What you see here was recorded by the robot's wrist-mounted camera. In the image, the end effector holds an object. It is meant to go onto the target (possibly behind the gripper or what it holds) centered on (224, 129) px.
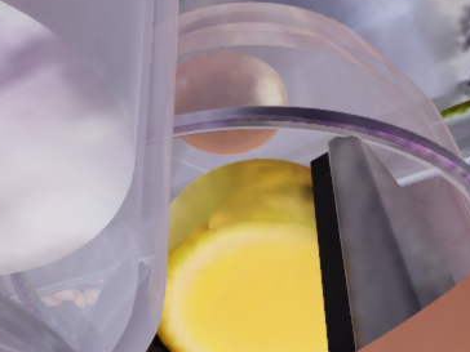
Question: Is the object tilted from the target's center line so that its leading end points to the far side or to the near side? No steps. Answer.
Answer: far side

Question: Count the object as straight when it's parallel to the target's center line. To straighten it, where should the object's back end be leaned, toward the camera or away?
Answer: It should be leaned away from the camera.

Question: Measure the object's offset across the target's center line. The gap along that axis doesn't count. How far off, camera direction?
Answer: 9.0 mm too close to the camera.

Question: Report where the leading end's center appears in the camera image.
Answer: [258, 241]

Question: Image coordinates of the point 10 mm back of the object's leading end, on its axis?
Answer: [261, 288]

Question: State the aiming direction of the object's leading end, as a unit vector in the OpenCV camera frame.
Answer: [-0.01, -0.53, 0.85]

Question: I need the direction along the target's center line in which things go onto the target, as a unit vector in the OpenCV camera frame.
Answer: [0.00, -0.73, 0.68]

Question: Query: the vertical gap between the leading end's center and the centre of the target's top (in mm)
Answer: 32.1 mm

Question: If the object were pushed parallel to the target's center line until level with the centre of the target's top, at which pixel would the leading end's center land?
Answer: [253, 95]

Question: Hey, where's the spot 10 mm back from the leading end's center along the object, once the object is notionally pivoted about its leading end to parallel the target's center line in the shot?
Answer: [260, 299]
